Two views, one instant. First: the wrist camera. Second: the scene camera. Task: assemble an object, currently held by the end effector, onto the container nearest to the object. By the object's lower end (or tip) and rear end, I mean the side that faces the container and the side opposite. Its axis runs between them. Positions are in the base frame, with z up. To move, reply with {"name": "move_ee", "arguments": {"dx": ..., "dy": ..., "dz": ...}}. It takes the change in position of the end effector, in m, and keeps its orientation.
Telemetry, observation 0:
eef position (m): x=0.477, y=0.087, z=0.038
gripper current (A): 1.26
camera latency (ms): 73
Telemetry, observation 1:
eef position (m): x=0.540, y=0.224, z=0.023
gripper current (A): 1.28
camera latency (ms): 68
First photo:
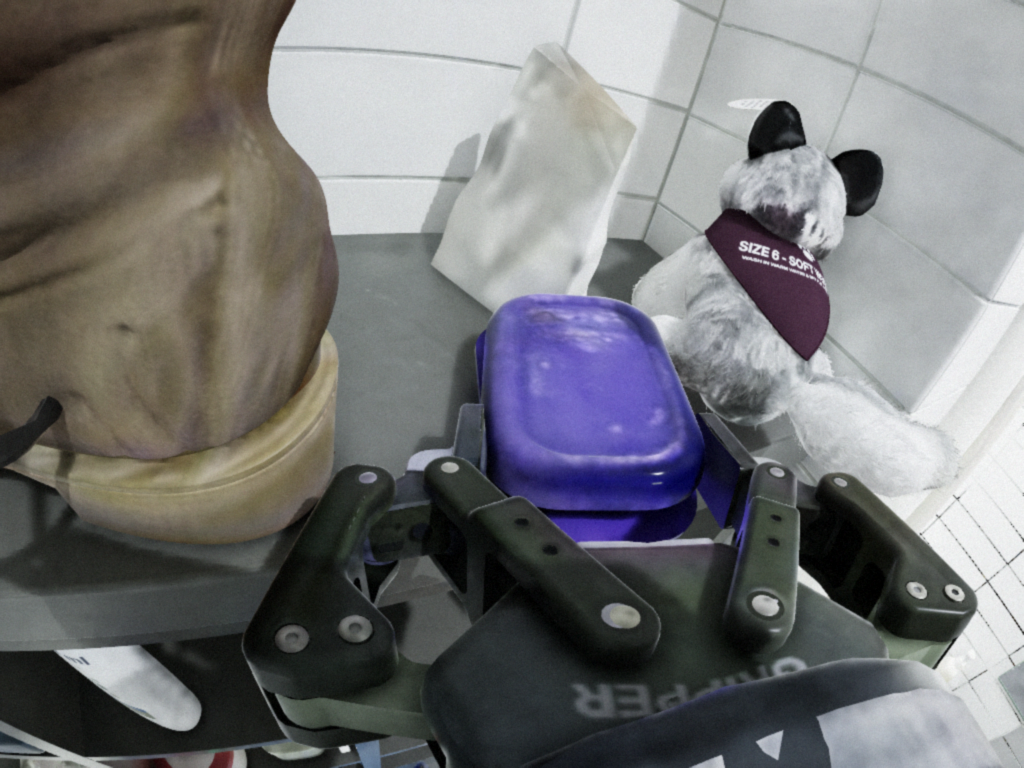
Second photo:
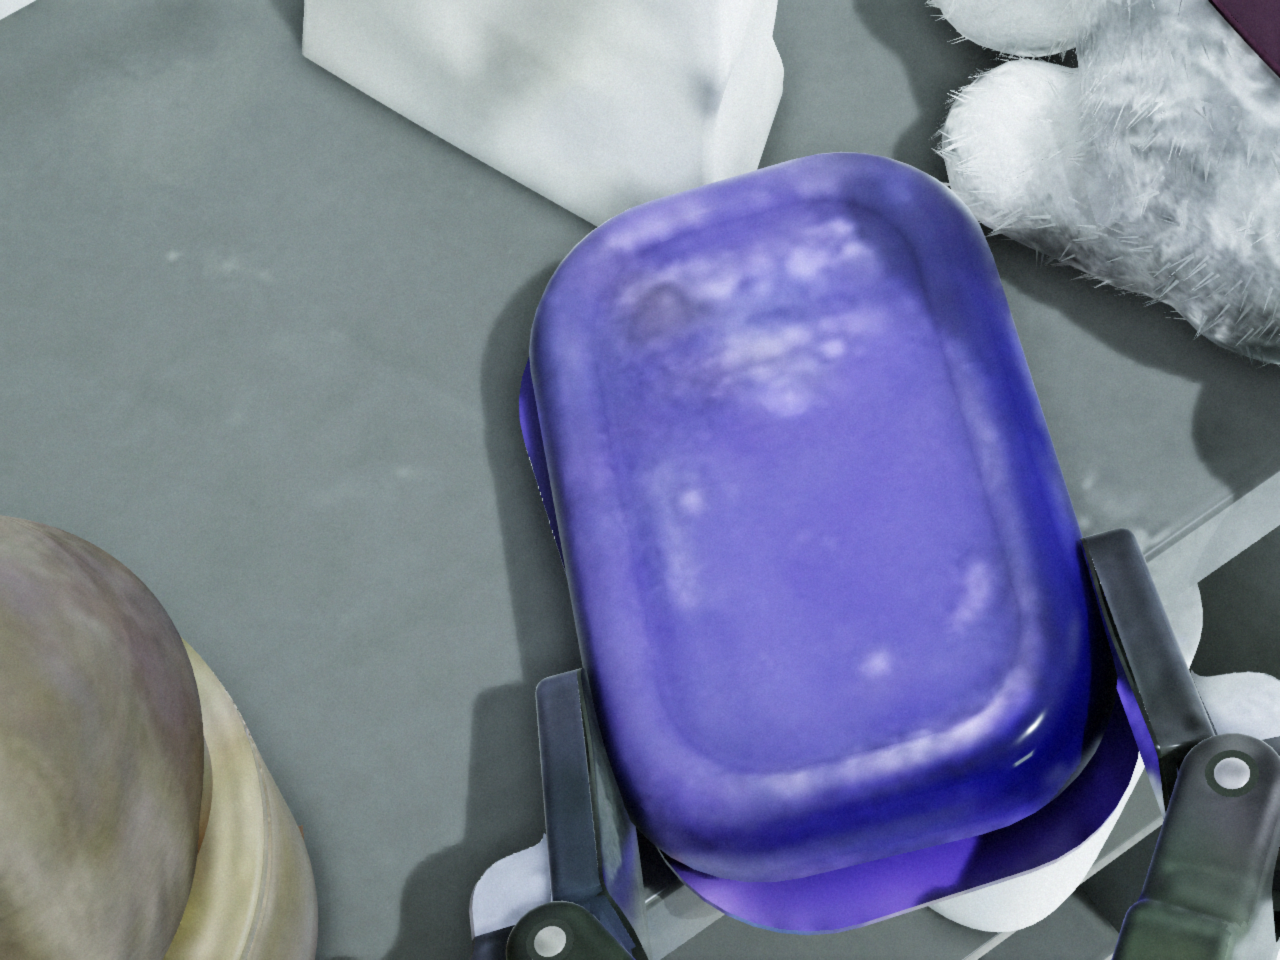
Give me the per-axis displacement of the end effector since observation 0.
x=0.063, y=0.137, z=-0.015

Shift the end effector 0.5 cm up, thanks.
{"name": "move_ee", "arguments": {"dx": 0.000, "dy": 0.000, "dz": 0.005}}
